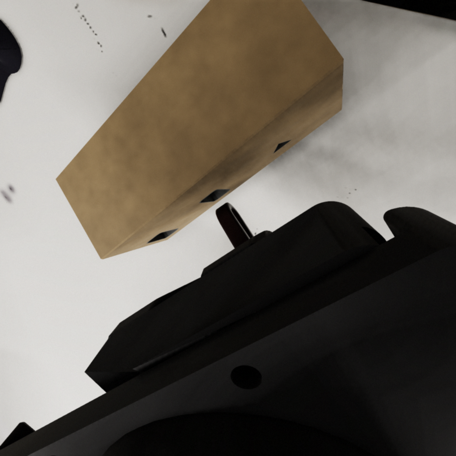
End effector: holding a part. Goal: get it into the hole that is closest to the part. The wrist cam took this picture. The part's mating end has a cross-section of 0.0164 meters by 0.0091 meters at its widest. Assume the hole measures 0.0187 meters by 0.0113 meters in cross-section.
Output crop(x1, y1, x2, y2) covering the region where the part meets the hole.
crop(170, 150, 270, 250)
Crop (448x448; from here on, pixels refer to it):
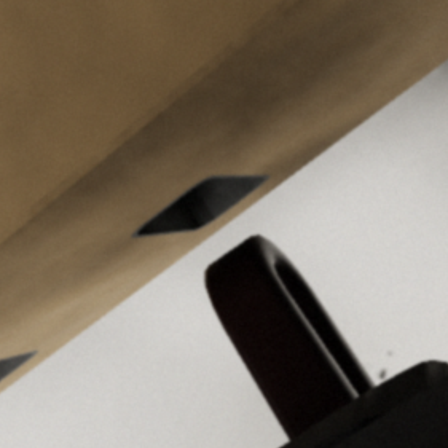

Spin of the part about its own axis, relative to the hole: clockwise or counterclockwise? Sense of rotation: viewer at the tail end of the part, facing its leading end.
Clockwise

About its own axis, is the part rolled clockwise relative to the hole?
Yes

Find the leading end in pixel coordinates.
(232, 248)

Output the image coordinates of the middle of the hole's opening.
(203, 205)

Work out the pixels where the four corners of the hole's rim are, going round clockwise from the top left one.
(130, 236), (205, 178), (269, 177), (201, 228)

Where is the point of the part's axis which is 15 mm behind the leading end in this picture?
(301, 359)

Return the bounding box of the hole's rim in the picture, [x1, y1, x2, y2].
[130, 177, 269, 236]

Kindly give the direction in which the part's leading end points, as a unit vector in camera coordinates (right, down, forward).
[-0.52, -0.84, 0.11]

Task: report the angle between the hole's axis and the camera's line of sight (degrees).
78°

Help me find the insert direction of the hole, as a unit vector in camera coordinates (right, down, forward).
[-0.53, -0.84, 0.09]

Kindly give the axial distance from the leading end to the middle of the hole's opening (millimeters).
6.5 mm

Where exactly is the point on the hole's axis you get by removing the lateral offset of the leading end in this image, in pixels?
(232, 252)

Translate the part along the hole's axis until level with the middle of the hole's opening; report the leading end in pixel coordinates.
(202, 201)
